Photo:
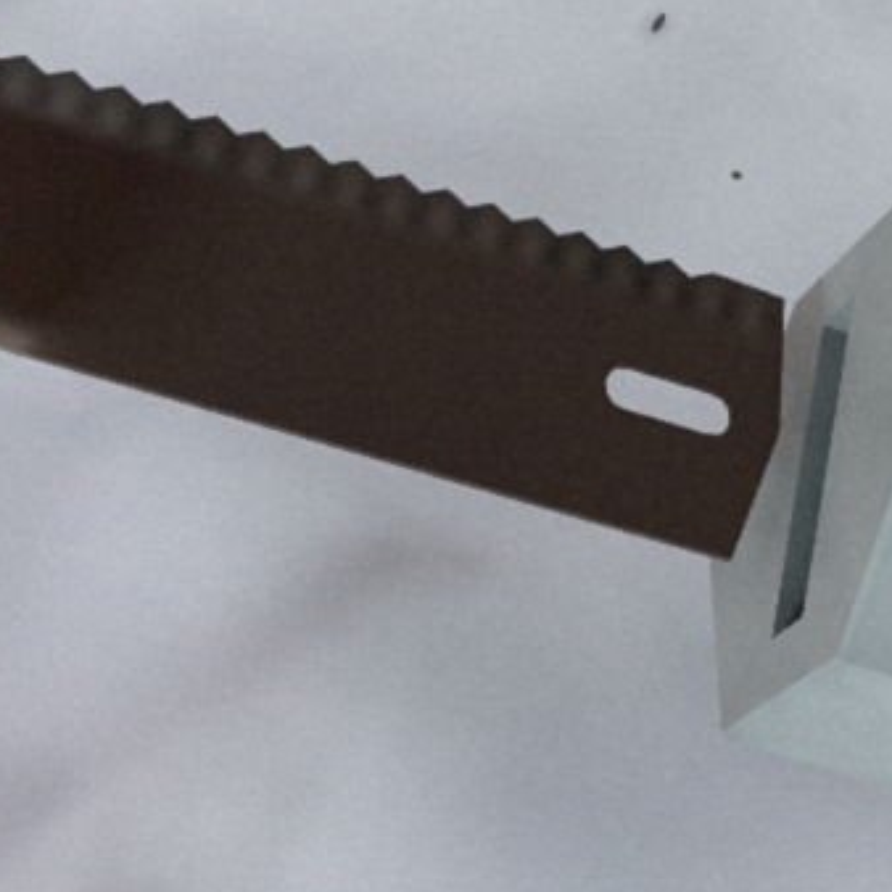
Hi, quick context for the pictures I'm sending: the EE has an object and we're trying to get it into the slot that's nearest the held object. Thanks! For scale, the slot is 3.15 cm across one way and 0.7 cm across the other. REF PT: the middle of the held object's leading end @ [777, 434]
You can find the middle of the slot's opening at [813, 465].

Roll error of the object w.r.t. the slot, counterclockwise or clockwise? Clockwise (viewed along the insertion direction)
Clockwise

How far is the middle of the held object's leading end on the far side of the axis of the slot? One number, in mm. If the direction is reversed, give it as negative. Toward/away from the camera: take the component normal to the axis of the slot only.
3.3

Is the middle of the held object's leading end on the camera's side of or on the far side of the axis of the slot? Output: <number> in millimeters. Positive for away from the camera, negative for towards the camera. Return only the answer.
3.3

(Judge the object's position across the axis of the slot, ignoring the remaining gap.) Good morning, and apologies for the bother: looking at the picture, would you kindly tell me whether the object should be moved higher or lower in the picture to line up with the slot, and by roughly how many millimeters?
Lower, by 1.7 mm

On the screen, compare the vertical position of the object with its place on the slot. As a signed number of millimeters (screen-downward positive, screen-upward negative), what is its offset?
-1.7 mm

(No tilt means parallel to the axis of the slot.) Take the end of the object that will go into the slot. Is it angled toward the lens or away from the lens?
Toward the lens

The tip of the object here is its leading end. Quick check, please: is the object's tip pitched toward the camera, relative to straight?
Yes

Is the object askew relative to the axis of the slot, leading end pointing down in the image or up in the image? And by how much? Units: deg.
Up, 1 deg

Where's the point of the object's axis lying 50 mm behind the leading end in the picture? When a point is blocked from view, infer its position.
[237, 270]

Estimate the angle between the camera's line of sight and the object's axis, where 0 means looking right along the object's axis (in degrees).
76 deg

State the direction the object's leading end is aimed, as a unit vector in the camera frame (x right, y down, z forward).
[0.94, 0.27, 0.22]

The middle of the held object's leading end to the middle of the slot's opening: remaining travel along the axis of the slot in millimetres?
3.1 mm

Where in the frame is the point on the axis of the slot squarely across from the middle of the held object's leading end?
[782, 455]

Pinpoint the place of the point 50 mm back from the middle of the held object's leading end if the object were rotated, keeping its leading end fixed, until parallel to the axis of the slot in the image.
[241, 263]

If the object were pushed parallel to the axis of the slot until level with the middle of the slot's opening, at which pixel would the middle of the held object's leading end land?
[808, 444]
